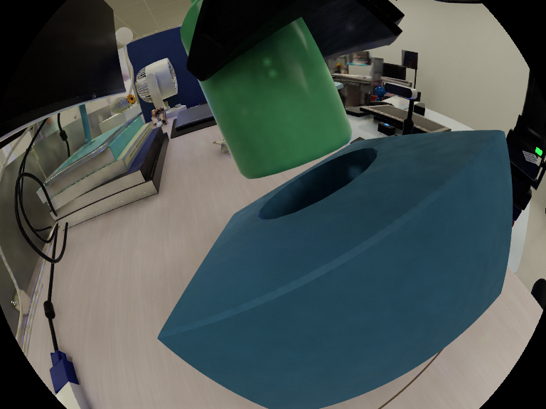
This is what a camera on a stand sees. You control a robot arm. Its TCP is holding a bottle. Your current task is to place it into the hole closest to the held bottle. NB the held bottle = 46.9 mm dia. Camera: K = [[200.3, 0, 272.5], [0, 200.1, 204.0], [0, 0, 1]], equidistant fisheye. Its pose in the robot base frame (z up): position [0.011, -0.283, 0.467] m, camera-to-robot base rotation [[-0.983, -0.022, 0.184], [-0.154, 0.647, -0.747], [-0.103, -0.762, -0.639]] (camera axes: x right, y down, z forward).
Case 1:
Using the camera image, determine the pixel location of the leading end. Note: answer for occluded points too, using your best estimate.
[296, 154]

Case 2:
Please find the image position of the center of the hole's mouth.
[315, 179]

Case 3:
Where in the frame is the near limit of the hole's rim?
[326, 197]

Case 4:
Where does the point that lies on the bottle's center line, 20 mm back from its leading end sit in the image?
[277, 108]

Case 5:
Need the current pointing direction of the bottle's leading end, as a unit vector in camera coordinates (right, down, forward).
[0.38, 0.86, 0.33]

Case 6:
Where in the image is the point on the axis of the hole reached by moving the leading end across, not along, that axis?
[300, 153]

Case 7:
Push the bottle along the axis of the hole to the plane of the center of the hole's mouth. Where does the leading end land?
[311, 180]

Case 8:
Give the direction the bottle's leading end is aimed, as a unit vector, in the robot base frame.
[-0.33, 0.25, -0.91]

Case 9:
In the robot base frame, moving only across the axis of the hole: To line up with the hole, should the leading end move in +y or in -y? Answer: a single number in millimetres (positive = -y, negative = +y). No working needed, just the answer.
-2

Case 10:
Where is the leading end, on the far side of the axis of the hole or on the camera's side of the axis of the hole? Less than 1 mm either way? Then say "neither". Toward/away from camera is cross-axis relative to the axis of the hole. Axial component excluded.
far side

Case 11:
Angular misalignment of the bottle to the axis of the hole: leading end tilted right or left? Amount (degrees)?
10° left

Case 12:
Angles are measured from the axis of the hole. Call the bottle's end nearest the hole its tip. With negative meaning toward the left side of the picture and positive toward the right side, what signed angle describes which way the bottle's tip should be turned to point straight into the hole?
+10°

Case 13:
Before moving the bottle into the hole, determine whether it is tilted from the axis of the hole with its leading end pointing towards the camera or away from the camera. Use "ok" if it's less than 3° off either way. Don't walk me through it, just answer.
away

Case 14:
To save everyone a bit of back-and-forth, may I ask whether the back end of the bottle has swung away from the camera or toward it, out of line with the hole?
Toward

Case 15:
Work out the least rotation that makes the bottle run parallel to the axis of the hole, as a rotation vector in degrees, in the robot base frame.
[4, 10, 1]

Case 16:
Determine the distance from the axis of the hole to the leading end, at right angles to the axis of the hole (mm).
3
